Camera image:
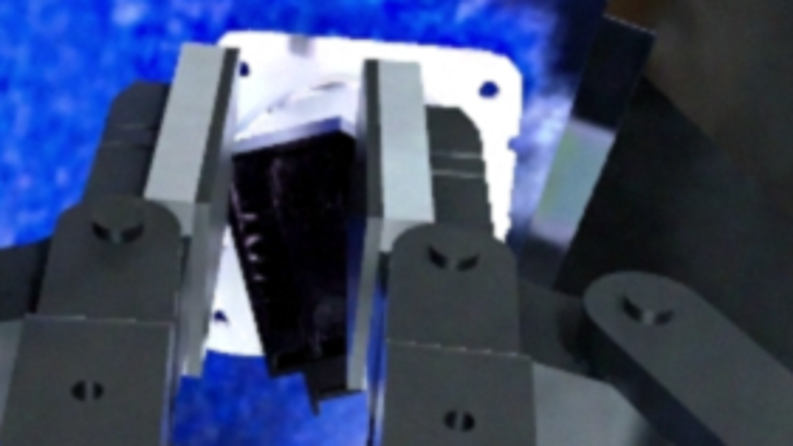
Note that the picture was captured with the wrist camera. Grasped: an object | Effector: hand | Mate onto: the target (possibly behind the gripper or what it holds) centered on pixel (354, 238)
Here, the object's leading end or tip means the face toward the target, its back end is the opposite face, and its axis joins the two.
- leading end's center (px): (315, 254)
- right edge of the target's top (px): (511, 234)
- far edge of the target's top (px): (357, 384)
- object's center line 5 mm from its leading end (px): (315, 266)
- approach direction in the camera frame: [0.00, -0.28, 0.96]
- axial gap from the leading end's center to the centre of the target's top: 11.3 mm
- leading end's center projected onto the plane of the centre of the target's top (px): (315, 229)
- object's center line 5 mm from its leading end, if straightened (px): (315, 265)
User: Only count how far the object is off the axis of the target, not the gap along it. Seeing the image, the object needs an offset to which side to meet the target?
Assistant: The right
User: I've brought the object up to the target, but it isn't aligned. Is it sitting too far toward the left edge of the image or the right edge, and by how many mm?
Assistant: The left edge, 5.1 mm
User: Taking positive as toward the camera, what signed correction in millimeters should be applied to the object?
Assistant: -1.3 mm
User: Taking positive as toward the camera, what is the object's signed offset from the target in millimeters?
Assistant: +1.3 mm
